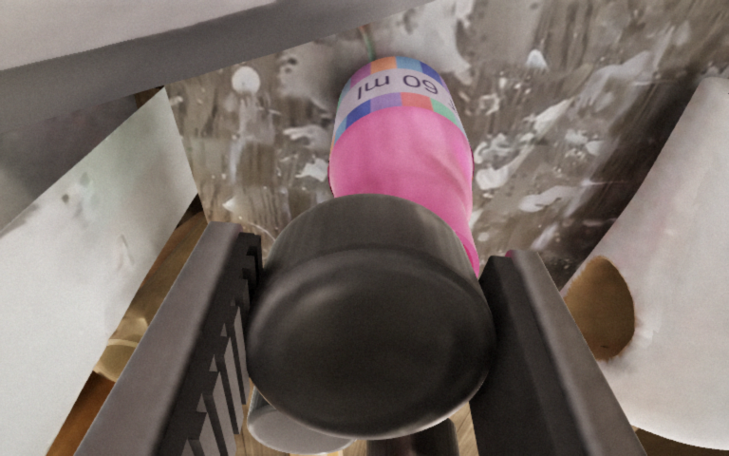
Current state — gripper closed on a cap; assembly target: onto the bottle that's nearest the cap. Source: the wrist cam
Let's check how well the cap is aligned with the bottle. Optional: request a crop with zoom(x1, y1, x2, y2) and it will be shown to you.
zoom(50, 6, 500, 456)
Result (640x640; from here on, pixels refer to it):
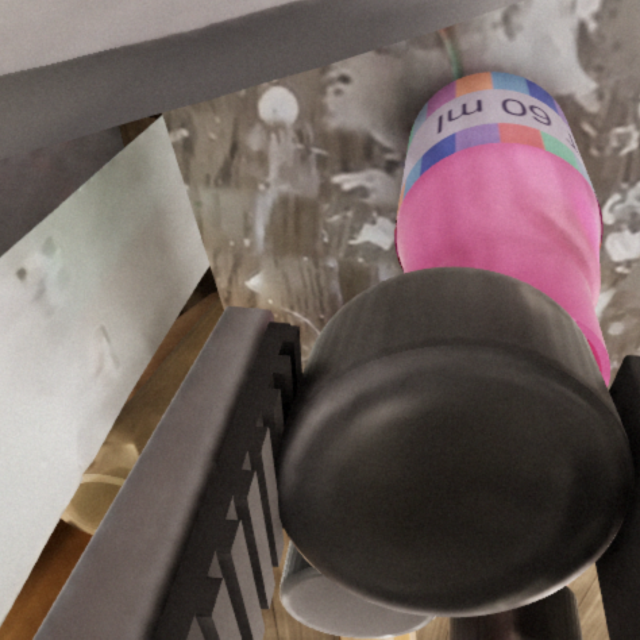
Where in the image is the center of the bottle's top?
(512, 381)
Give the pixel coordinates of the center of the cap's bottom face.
(451, 399)
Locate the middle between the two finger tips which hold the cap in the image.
(454, 402)
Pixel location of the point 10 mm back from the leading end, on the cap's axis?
(452, 454)
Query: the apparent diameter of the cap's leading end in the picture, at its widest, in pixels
292
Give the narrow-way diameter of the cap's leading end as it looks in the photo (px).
240
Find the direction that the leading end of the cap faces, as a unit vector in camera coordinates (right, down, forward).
[-0.01, -0.46, 0.89]
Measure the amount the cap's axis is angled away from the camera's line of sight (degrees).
36
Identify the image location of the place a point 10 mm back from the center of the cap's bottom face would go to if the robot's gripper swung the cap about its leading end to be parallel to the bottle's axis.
(450, 468)
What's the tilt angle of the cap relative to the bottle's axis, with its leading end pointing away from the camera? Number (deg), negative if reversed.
12
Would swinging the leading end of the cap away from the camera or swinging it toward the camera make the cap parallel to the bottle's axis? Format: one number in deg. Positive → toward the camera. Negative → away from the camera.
12
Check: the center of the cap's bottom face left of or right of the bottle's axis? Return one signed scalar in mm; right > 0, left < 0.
-8.2
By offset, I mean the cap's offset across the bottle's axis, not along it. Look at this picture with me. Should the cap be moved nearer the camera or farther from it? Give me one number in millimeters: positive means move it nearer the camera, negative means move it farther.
-8.3 mm
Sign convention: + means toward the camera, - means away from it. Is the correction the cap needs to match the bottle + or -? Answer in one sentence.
The correction is -.
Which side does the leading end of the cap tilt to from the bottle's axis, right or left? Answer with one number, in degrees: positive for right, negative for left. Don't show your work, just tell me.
-2
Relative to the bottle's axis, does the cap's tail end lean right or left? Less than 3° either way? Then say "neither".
neither
